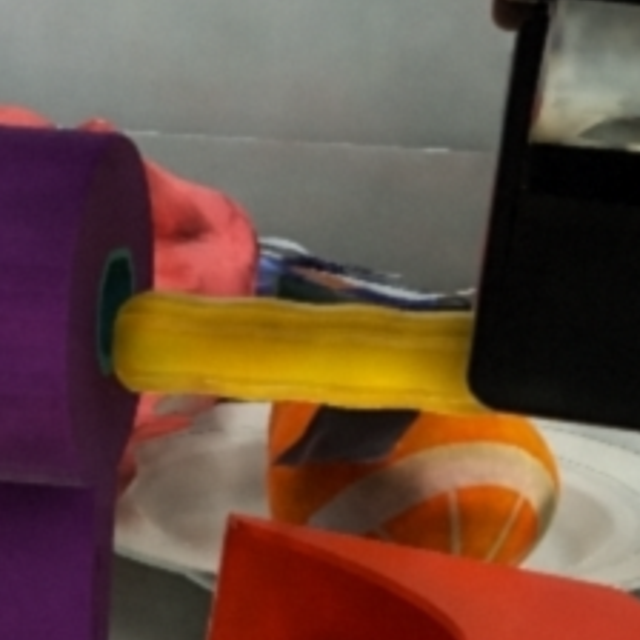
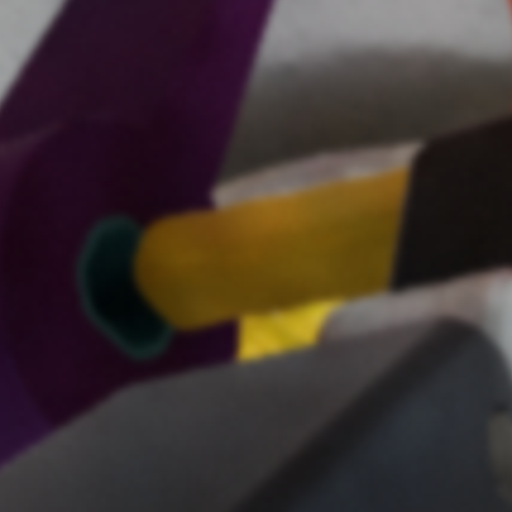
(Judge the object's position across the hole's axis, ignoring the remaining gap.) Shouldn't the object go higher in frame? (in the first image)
Yes

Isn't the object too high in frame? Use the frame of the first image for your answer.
No

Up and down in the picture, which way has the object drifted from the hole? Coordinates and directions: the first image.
Down

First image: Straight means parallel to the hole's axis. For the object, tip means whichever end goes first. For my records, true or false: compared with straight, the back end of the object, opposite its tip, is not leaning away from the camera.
True

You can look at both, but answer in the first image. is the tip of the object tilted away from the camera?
yes

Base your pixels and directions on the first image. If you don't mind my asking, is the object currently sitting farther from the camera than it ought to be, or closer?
closer

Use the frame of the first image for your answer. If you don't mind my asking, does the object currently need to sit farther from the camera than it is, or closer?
farther
